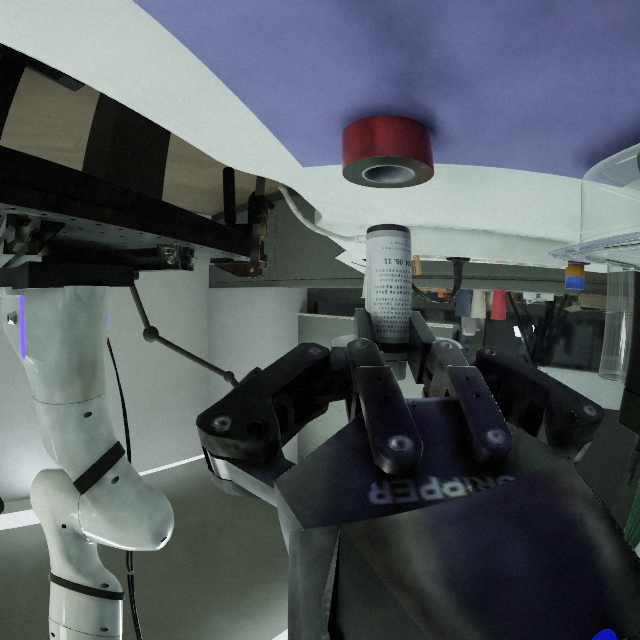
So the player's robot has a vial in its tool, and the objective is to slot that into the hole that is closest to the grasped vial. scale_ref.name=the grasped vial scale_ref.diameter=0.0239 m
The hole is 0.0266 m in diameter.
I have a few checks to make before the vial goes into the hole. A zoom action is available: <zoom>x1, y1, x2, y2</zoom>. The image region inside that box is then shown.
<zoom>200, 120, 540, 460</zoom>
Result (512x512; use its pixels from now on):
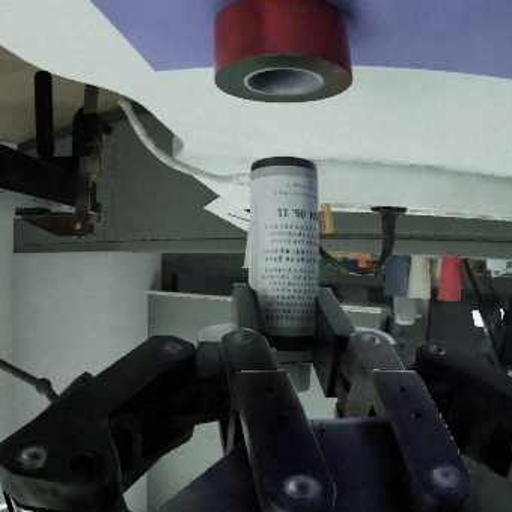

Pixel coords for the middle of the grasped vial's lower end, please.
(284,164)

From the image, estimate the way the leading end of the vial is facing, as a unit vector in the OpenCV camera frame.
[0.03, -1.00, -0.01]

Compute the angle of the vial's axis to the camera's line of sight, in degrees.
74

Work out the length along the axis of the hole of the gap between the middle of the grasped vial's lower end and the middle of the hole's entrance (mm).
32.7

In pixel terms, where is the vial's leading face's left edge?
(250,164)

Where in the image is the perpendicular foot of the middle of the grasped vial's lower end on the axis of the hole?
(285,166)

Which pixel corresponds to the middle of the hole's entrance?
(283,82)

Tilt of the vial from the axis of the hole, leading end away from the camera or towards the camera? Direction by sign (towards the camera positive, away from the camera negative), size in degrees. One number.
-5

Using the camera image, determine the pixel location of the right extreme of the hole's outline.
(319,83)

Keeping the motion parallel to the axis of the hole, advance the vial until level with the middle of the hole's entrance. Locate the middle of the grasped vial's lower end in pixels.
(282,78)

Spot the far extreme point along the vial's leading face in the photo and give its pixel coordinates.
(284,172)

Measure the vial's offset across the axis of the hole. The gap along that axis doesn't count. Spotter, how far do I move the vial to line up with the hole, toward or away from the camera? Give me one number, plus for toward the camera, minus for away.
-4.8 mm
